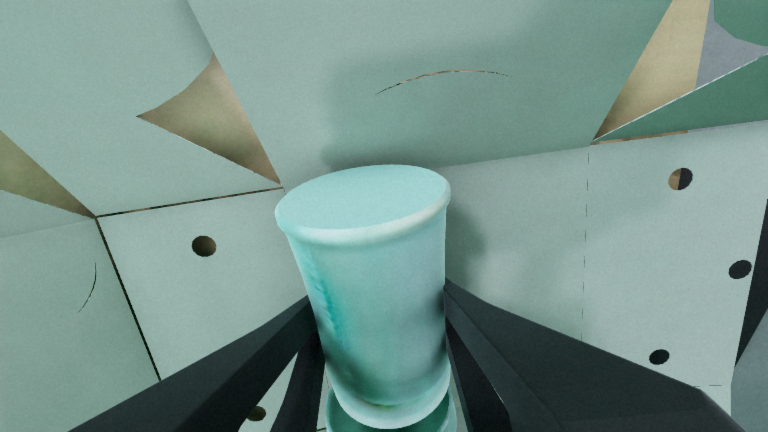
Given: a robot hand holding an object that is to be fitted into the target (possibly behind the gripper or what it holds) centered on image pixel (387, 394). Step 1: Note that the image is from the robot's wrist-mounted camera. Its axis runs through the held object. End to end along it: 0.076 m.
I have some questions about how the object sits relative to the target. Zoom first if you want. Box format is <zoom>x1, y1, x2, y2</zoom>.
<zoom>200, 22, 610, 432</zoom>
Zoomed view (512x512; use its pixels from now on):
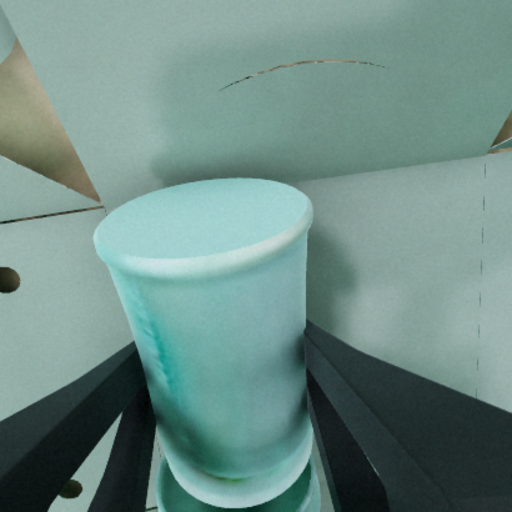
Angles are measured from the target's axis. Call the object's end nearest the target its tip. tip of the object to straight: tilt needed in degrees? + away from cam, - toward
-11°
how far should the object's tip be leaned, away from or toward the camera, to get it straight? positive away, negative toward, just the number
-11°
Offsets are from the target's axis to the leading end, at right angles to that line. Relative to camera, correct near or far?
Near
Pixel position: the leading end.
(238,430)
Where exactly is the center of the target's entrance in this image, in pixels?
(234,465)
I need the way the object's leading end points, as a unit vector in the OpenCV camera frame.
[0.12, 0.89, 0.43]
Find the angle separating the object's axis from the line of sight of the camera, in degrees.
38
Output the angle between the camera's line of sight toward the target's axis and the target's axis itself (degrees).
45
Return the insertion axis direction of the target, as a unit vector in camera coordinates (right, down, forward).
[0.13, 0.96, 0.26]
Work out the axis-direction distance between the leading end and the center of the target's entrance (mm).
10
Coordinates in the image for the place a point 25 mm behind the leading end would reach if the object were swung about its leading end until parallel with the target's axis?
(228,362)
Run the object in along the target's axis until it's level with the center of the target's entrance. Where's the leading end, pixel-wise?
(242,456)
